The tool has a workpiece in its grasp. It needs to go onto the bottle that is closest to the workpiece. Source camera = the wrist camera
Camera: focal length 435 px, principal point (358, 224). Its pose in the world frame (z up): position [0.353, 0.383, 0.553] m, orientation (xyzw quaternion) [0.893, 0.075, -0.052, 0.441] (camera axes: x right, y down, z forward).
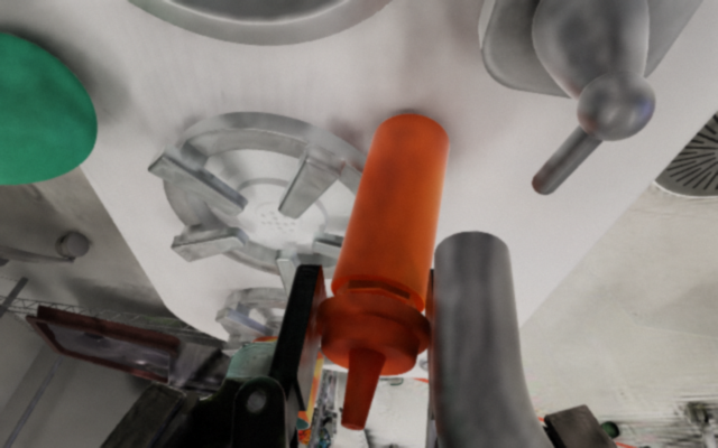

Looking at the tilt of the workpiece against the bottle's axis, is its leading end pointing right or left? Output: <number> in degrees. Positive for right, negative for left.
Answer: -1
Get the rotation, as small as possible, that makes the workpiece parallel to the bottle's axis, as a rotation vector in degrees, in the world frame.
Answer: [1, -1, 0]
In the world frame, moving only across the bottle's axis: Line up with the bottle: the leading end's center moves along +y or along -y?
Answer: -y
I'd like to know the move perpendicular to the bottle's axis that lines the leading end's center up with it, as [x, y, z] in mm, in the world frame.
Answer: [0.8, -18.2, 0.0]
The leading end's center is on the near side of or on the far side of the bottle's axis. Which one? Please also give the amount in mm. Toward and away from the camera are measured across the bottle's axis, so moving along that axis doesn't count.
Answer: near side, 18 mm
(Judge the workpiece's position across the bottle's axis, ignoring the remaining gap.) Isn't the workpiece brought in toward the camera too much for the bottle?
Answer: Yes
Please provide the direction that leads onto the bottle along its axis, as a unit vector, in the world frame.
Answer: [0.00, 0.00, -1.00]
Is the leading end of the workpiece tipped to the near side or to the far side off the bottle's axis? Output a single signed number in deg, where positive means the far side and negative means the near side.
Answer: 1
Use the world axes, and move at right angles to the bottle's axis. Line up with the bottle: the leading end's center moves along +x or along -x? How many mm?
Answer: +x, 1 mm
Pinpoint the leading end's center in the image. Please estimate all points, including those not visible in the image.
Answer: (373, 320)
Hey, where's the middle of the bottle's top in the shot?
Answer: (374, 308)
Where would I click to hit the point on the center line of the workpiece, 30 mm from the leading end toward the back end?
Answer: (359, 424)
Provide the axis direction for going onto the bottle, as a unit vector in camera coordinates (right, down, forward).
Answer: [0.16, -0.78, 0.61]
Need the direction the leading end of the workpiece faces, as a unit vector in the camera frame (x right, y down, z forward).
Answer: [0.15, -0.77, 0.62]
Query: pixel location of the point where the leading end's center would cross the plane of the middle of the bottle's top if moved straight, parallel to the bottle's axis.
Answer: (379, 282)
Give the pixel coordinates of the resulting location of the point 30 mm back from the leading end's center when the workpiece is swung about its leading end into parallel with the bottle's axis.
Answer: (357, 424)
